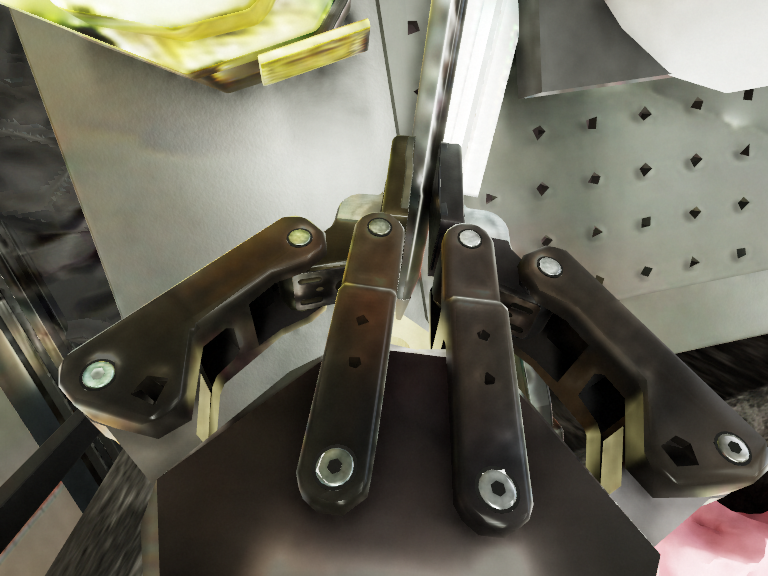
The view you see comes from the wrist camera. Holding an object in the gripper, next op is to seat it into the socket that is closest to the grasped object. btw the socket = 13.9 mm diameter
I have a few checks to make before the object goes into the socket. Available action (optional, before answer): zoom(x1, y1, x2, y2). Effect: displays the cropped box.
zoom(310, 220, 470, 380)
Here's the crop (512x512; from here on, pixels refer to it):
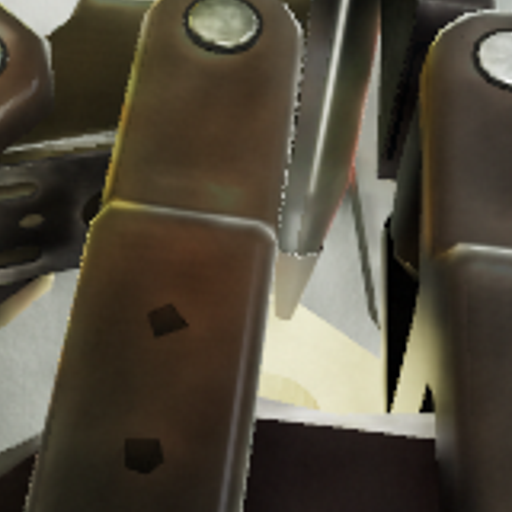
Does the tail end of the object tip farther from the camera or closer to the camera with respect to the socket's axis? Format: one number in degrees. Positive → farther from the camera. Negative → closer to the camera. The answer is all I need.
11
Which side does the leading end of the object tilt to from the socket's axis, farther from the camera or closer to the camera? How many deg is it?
closer, 11°
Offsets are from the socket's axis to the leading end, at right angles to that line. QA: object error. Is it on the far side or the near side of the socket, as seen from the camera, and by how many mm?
Far side, 2.2 mm
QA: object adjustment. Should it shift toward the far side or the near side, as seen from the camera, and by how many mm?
Near side, 2.2 mm
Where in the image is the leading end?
(283, 315)
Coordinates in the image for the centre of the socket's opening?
(264, 412)
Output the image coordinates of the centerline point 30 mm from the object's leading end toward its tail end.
(321, 79)
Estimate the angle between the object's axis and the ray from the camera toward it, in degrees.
59°
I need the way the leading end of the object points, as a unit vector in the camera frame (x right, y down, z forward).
[-0.12, 0.88, 0.46]
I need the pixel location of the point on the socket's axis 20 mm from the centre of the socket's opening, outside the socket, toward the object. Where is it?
(282, 290)
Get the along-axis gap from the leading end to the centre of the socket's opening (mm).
14.2 mm
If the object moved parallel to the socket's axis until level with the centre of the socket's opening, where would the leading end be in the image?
(271, 400)
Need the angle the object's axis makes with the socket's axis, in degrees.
11°
